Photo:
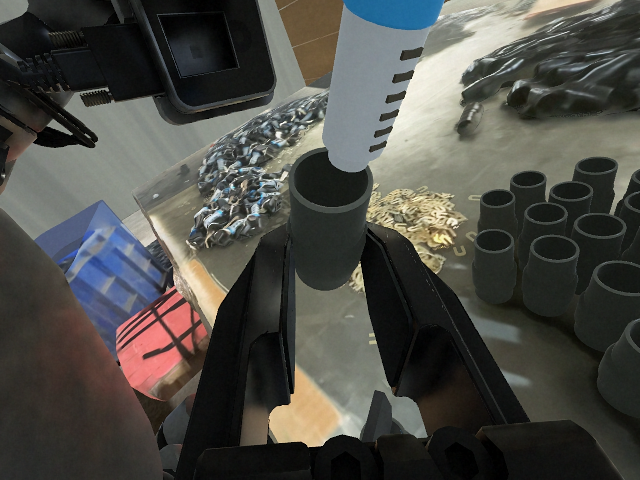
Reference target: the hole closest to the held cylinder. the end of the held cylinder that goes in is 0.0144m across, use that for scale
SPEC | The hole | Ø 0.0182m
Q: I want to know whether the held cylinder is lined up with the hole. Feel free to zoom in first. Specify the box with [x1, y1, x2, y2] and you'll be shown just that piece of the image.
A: [170, 0, 430, 260]
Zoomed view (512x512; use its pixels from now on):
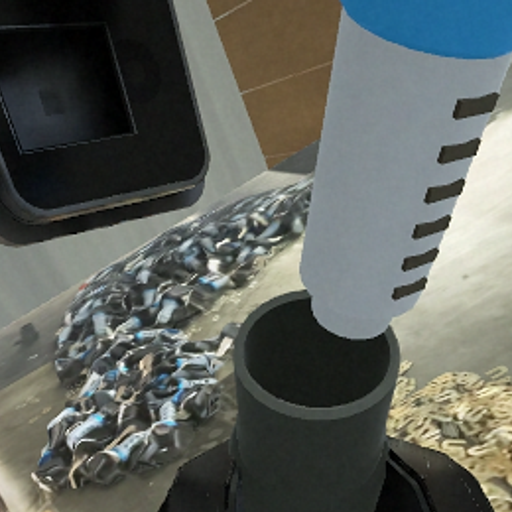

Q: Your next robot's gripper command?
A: Tilt the held cylinder's back end 6 deg left and 5 deg towards the camera, pivoting on its leading end. Move the held cylinder 3.7 mm left and 4.6 mm towards the camera. Then guide it straight in.
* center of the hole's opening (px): (317, 346)
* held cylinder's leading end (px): (351, 311)
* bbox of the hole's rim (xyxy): [242, 293, 391, 406]
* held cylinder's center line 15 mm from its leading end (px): (382, 196)
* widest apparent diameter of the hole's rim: 150 px
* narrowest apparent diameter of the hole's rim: 112 px
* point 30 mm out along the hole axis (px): (339, 78)
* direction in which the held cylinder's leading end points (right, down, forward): [-0.14, 0.56, 0.82]
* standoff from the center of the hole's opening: 1.8 mm
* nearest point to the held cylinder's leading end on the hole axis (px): (318, 335)
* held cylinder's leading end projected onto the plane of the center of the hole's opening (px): (349, 322)
